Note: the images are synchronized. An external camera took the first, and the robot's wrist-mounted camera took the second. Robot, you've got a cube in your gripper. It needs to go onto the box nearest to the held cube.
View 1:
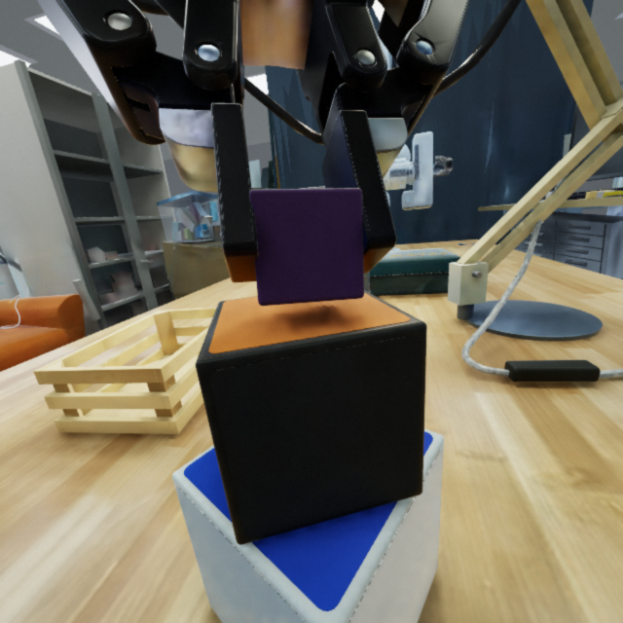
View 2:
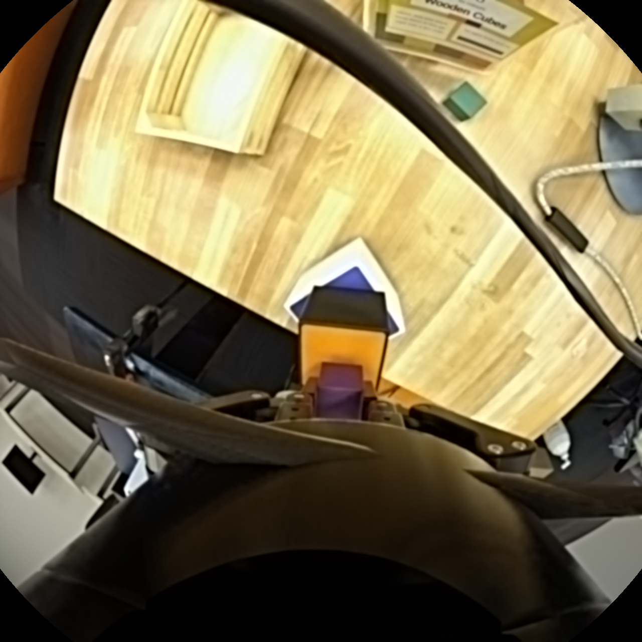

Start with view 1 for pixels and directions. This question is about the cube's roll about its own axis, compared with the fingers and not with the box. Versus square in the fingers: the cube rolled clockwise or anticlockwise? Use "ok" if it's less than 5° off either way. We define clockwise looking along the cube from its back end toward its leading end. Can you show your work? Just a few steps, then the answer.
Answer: Across its leading end, its midline runs from [258, 299] to [349, 293]
Square in the fingers, that would run from [258, 299] to [349, 292]
So it's rolled about 2° clockwise
=> ok

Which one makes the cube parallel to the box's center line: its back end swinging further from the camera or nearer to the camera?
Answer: Nearer

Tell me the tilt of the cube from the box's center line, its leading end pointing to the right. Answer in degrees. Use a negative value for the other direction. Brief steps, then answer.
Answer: Leading end at [305, 296]
20 mm back along its center line: [301, 220]
If it were straight, that would be at [297, 220]
The difference has a component of 3.7 px to the right
At about 3.88 px/mm, that's 3.7 / 3.88 = 1.0 mm
Its back end leans asin(1.0 / 20) = 3° that way, so its leading end points to the left
=> -3

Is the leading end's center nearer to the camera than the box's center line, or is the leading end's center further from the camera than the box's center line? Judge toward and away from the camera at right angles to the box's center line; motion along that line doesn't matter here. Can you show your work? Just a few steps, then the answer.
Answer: View 1: leading end at [305, 296], box at [299, 308]
View 2: leading end at [340, 379], box at [340, 362]
Let g be the gap along the axis, d the offset away from view 1's camera, and s the offset to the right in view 1
s ≈ 2.1 mm
In view 1 it looks 3.2 mm out along the axis: 0.96 g + 0.28 d = 3.2
In view 2 it looks 10.7 mm out along the axis: 0.63 g - 0.77 d + 0.09 s = 10.7
Solving: g = 5.9 mm, d = -8.8 mm
=> Nearer
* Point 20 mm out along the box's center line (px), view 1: [292, 242]
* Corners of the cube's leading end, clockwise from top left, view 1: [258, 294], [337, 288], [365, 298], [258, 306]
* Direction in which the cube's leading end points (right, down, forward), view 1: [0.05, 0.98, 0.18]
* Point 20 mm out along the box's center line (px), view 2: [337, 384]
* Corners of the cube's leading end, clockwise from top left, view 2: [321, 360], [362, 364], [357, 396], [318, 392]
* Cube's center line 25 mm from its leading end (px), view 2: [338, 405]
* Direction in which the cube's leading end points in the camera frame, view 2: [0.08, -0.42, 0.91]
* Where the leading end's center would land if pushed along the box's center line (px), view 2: [340, 373]
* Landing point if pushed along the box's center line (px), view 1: [307, 316]
